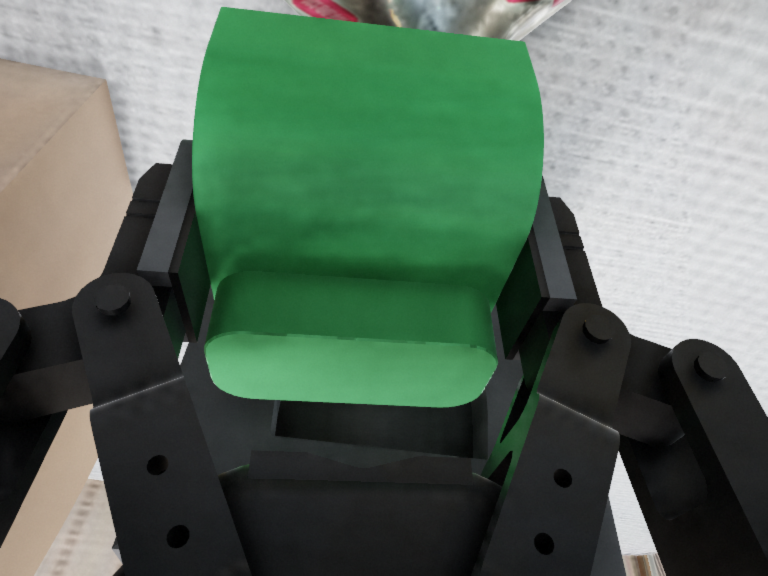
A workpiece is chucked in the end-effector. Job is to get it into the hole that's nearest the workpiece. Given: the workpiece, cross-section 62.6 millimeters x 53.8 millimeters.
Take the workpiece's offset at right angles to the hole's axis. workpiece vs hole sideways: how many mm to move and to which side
12.5 mm, right

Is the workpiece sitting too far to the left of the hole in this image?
Yes

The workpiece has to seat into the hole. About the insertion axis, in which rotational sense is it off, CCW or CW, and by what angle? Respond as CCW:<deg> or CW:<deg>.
CCW:4

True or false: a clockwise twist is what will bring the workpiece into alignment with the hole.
True

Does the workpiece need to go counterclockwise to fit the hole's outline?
No

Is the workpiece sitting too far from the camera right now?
No

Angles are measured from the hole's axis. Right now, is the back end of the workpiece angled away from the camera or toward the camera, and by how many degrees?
Toward the camera, 5 degrees

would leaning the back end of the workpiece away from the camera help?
yes

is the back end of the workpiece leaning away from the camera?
no
